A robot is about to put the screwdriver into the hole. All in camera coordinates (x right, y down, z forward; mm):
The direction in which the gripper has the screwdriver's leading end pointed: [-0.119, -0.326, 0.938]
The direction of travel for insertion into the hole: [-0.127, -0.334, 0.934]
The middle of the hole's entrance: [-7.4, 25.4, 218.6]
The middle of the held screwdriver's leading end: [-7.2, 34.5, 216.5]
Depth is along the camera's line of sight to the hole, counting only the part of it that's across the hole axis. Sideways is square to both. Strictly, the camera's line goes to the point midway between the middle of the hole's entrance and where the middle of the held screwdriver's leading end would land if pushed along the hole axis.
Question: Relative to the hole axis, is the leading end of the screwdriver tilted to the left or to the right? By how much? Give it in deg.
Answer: 0°

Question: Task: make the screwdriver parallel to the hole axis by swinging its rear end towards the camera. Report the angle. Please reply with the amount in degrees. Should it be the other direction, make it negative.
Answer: -1

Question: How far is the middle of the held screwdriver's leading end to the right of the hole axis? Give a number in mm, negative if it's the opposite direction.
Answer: -1.9

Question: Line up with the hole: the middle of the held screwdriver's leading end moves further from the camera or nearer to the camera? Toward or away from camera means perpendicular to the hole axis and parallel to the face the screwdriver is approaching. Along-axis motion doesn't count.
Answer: nearer
